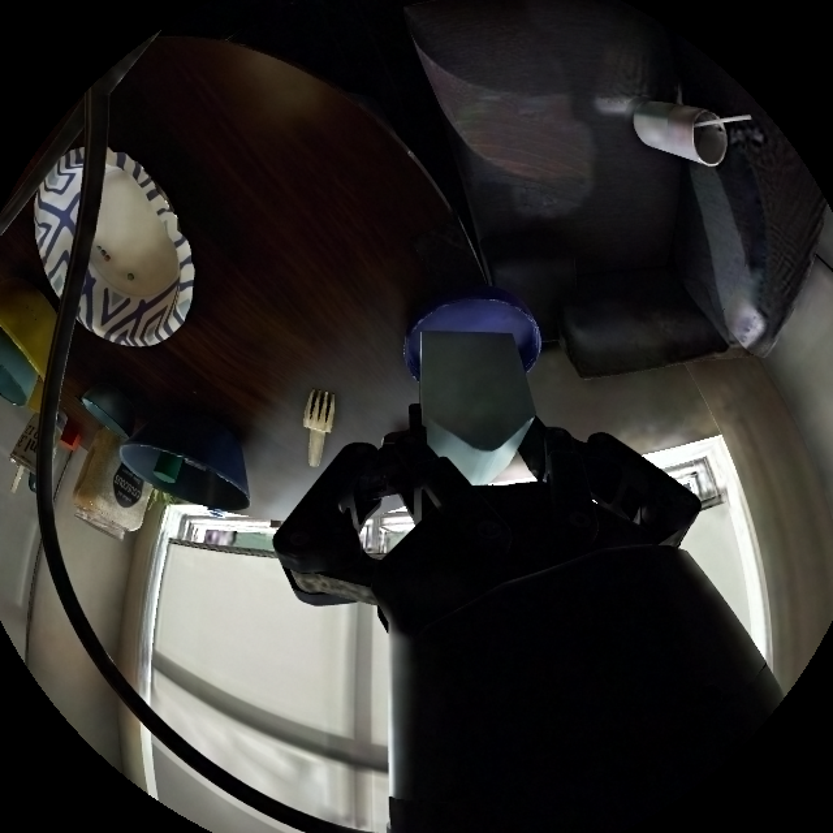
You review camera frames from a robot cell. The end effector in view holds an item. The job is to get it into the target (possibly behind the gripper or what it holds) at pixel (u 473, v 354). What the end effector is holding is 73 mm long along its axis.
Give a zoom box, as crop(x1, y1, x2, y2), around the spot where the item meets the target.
crop(140, 160, 530, 550)
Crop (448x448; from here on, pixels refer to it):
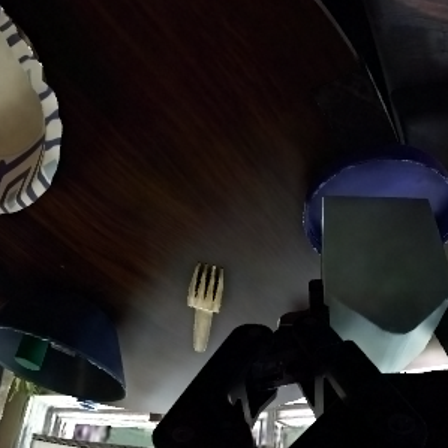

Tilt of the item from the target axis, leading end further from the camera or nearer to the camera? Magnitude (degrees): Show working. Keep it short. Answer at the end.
If it were straight, the item would be seen about 46° from end-on
It's seen about 46° from end-on
Its back end leans 46 - 46 = 0°
Answer: 0°

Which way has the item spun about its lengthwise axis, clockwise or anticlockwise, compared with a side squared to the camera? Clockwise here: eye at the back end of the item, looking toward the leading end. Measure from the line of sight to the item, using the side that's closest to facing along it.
Clockwise

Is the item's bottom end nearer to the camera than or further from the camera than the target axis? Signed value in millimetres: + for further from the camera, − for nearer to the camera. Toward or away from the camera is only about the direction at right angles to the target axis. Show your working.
Leading end at [370, 233], target at [383, 222]
Gap along the axis ≈ 21.7 mm
Pushed straight in, it lands at [366, 205]
Its miss has a component of 19.3 px nearer to the camera
Scale that way ≈ 1.28 px/mm
Offset = 19.3 / 1.28 = 15.1 mm
Answer: -15.1
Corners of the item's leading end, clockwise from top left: [322, 195], [428, 197], [408, 264], [320, 264]
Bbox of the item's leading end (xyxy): [320, 195, 428, 264]
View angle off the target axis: 44°
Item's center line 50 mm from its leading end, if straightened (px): [380, 316]
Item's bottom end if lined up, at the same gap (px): [387, 250]
